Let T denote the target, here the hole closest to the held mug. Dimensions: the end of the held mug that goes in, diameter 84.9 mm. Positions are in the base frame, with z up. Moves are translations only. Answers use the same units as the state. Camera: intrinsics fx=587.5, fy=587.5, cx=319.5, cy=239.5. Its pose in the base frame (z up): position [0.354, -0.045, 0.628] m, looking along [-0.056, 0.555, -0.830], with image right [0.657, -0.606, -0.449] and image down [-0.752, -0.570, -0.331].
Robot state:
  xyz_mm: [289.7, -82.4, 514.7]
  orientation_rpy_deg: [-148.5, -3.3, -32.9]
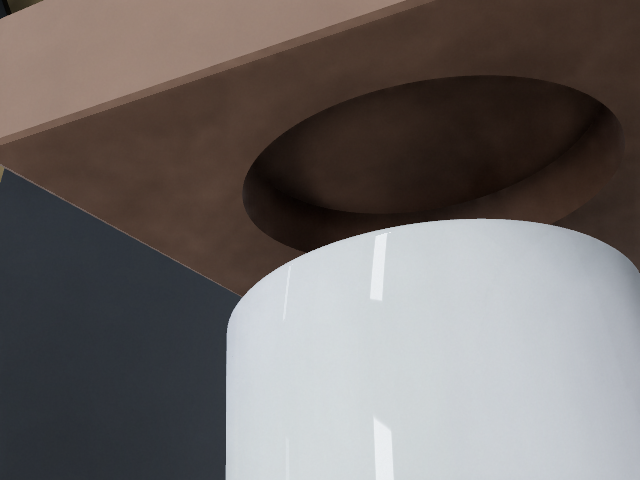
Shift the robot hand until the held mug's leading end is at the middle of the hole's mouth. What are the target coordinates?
[313.2, -59.2, 513.3]
